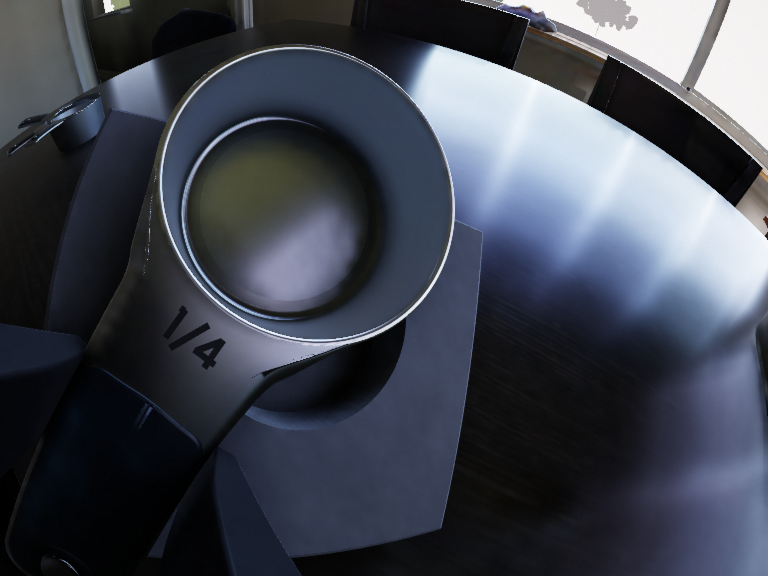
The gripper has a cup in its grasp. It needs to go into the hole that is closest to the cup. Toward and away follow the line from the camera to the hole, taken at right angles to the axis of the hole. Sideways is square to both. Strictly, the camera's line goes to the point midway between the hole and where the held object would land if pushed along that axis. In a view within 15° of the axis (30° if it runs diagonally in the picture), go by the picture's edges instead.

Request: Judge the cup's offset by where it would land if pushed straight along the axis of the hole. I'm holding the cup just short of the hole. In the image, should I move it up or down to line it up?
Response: down
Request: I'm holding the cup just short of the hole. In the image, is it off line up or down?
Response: up
